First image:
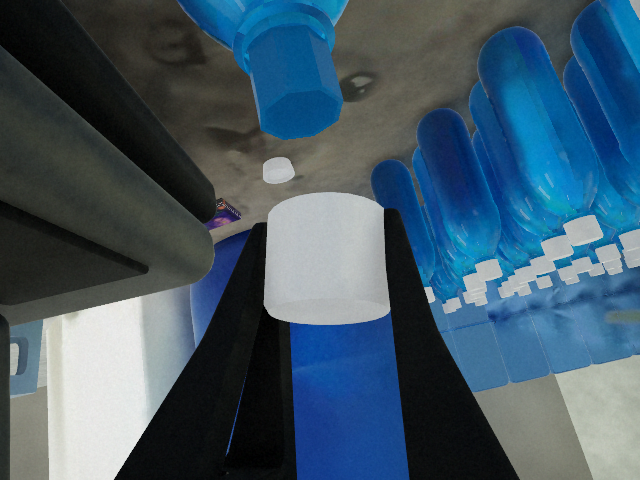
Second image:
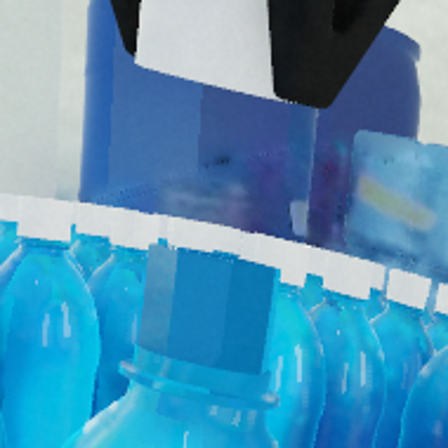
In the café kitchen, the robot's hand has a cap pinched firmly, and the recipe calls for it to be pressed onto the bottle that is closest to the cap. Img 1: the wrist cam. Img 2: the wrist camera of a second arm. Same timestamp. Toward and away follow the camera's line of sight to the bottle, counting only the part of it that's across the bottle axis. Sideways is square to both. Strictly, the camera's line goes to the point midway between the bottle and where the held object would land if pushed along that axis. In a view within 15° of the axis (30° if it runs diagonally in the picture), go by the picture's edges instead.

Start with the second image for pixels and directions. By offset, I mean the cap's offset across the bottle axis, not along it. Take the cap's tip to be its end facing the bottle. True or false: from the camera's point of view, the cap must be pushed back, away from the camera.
True
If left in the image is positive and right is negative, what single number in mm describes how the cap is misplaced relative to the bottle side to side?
+1.9 mm
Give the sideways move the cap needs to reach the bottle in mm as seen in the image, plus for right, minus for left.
+1.9 mm
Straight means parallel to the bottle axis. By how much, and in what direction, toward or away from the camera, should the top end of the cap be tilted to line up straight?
12° away from the camera
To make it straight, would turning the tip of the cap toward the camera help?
Yes
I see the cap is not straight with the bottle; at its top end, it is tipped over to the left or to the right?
It is tipped to the right.
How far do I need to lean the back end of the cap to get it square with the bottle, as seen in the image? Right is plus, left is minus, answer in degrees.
-4°
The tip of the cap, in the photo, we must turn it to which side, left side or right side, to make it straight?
right
